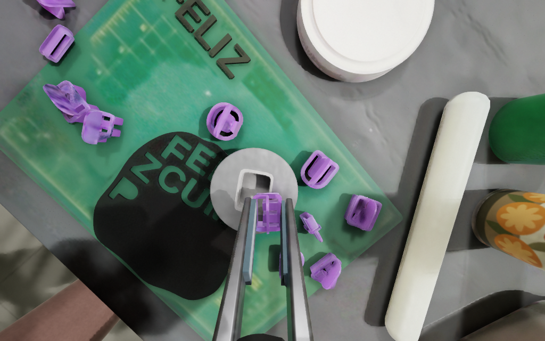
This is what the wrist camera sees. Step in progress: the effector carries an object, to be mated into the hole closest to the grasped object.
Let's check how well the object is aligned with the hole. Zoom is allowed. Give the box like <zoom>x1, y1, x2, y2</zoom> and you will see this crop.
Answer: <zoom>220, 130, 350, 260</zoom>
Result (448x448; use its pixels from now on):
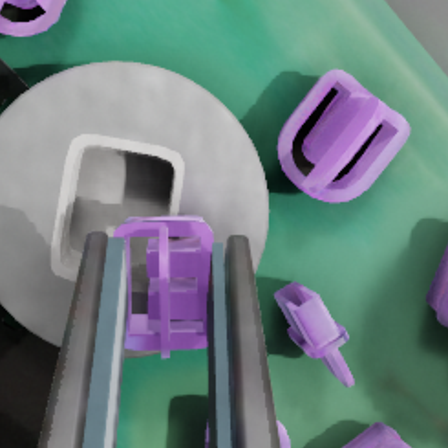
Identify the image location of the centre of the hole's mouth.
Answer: [118, 214]
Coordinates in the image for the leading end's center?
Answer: [166, 268]
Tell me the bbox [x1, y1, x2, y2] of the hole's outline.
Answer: [56, 141, 181, 285]
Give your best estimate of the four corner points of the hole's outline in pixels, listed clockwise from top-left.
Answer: [77, 141], [181, 160], [157, 285], [56, 268]
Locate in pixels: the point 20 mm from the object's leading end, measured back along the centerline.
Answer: [164, 302]
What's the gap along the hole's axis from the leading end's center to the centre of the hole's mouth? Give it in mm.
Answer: Hard to tell from nearly end-on: about 0 to 13 mm. A side view would help.
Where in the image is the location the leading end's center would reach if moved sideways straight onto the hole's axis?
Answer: [116, 218]
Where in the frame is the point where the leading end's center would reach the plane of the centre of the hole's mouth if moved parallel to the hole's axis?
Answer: [166, 263]
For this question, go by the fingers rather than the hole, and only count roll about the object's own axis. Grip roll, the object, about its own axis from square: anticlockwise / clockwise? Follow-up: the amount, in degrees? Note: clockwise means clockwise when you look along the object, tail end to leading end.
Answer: Anticlockwise, 3°
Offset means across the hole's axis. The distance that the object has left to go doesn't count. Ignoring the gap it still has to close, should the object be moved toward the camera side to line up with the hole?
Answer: Yes
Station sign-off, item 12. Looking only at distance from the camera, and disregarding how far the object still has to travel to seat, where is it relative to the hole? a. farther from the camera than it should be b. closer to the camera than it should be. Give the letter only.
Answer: a
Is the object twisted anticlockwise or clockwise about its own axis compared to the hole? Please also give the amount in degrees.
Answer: Anticlockwise, 11°
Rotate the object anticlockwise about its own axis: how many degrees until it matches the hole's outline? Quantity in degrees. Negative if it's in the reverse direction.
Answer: -11
